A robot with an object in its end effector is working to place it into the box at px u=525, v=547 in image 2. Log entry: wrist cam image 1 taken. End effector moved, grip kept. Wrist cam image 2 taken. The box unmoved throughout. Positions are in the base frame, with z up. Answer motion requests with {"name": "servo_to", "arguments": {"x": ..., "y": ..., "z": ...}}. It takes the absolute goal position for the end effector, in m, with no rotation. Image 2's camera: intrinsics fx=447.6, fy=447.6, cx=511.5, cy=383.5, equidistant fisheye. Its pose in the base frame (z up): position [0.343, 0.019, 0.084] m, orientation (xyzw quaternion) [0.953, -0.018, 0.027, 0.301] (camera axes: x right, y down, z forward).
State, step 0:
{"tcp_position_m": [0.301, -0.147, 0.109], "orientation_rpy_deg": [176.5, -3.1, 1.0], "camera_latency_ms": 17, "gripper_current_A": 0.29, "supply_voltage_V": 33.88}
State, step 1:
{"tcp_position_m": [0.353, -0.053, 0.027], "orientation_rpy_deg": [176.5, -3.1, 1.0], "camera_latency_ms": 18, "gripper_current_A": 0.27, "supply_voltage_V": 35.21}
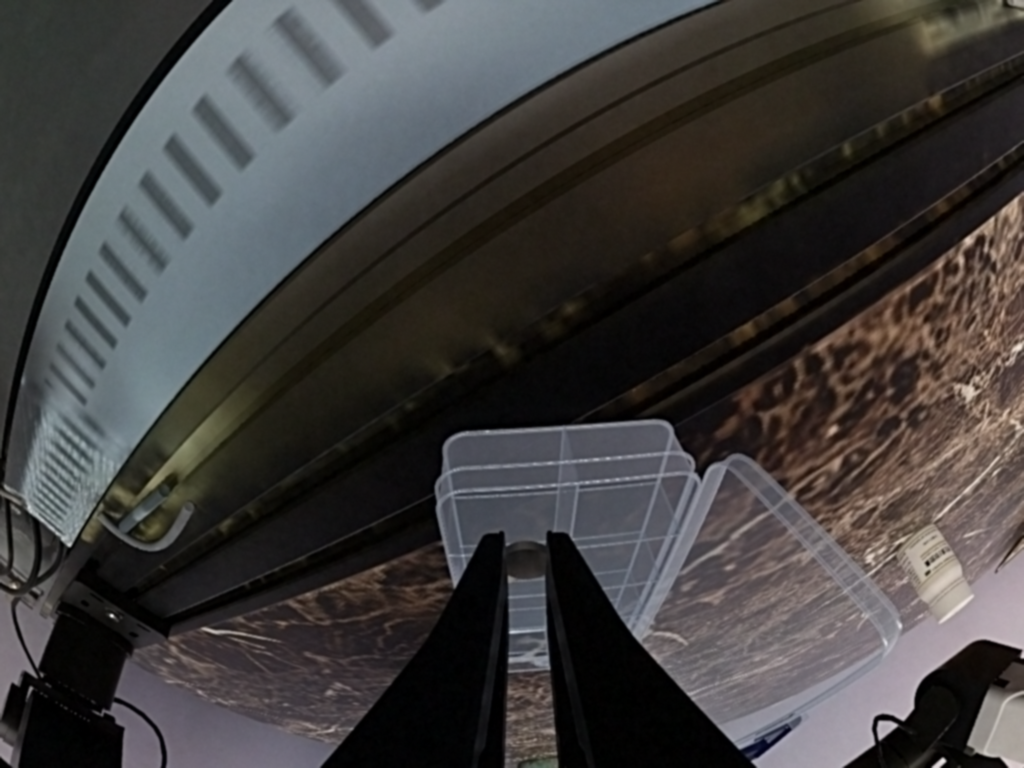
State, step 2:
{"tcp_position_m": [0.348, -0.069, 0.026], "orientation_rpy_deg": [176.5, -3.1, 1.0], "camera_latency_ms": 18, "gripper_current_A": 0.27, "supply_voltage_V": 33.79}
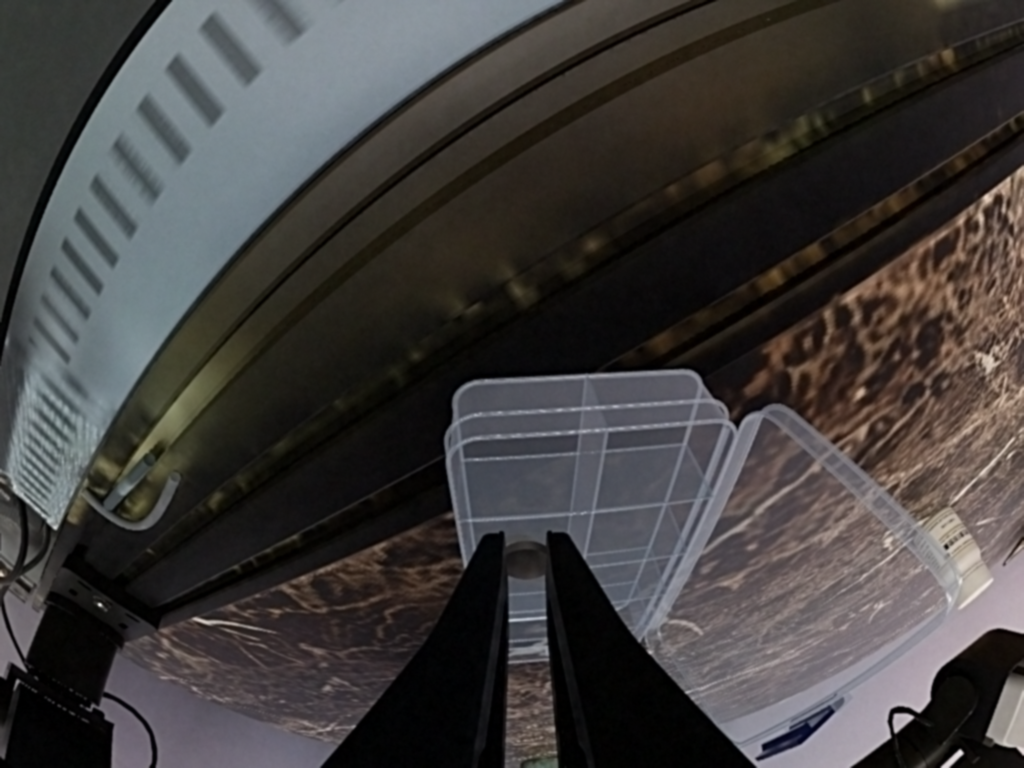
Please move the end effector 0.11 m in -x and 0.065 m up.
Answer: {"name": "servo_to", "arguments": {"x": 0.238, "y": -0.069, "z": 0.091}}

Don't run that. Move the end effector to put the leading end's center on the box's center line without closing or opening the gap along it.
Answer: {"name": "servo_to", "arguments": {"x": 0.348, "y": -0.073, "z": 0.026}}

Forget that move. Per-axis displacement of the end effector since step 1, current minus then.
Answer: [-0.005, -0.016, -0.001]
